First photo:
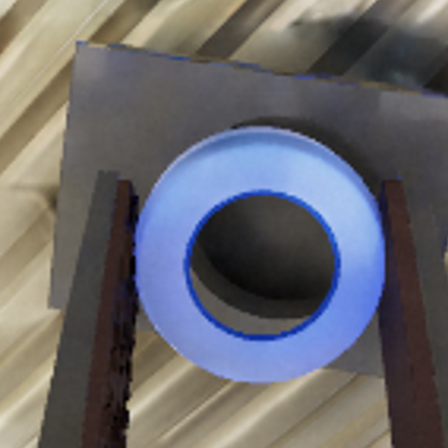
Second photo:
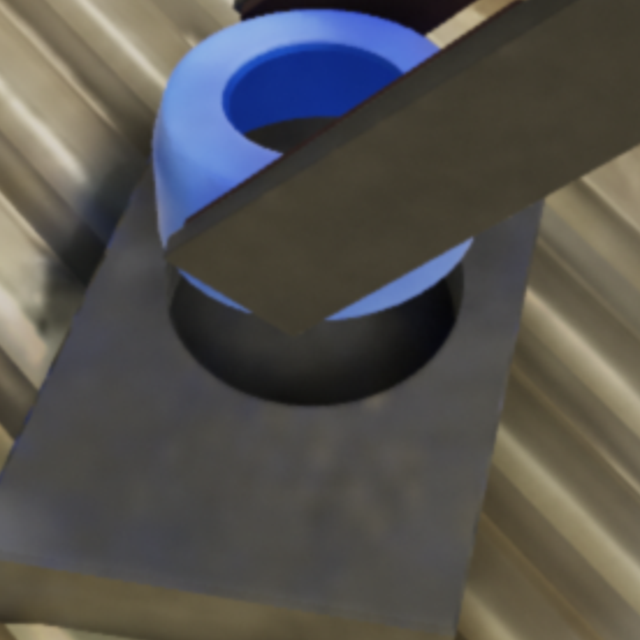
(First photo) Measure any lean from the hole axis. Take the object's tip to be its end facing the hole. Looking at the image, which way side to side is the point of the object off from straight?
Left
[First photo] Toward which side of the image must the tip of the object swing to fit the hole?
Right
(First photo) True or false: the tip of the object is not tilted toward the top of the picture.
True
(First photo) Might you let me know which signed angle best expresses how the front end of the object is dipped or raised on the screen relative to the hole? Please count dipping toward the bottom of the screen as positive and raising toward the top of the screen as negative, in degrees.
+5°
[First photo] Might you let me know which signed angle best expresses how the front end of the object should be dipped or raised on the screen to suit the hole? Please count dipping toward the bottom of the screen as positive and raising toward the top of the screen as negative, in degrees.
-5°
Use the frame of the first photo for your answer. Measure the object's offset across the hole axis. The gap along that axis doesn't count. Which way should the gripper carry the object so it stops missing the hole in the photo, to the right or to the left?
It should carry it to the right.
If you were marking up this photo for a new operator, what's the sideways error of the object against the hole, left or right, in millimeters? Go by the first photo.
Left, 1.2 mm
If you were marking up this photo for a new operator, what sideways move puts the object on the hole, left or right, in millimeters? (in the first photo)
Right, 1.2 mm
